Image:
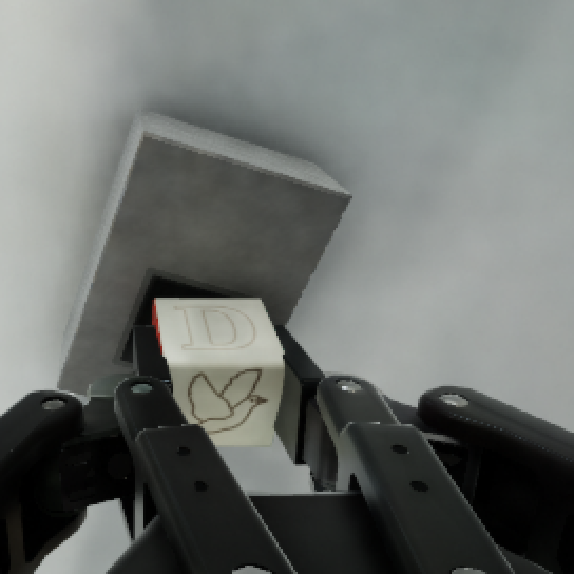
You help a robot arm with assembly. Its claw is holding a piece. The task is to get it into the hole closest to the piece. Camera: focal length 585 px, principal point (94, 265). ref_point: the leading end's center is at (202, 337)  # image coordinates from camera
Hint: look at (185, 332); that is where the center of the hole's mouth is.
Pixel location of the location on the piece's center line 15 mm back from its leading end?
(210, 370)
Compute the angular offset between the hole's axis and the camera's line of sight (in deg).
32.3
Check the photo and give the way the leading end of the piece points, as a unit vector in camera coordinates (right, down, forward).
[0.00, -0.50, 0.87]
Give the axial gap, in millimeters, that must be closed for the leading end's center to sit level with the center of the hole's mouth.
1.7 mm
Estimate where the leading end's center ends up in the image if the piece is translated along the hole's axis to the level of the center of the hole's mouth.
(201, 334)
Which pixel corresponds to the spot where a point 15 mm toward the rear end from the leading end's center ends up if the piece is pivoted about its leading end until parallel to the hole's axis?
(210, 367)
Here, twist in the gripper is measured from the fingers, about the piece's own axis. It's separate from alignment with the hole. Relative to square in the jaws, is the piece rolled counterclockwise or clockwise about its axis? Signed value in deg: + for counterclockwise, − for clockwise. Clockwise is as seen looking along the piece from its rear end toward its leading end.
-1.0
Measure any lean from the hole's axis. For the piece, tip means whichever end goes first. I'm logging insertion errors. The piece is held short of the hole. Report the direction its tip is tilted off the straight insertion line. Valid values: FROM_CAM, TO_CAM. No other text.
TO_CAM
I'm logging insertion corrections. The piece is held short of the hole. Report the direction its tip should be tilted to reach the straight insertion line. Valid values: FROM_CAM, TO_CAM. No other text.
FROM_CAM
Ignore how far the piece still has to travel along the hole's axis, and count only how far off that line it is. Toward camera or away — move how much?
2.0 mm toward the camera.
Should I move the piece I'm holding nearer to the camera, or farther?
I should move it nearer.
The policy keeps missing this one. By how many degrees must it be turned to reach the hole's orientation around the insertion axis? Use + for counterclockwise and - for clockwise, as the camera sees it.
-16.9°
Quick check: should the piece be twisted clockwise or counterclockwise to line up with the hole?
clockwise
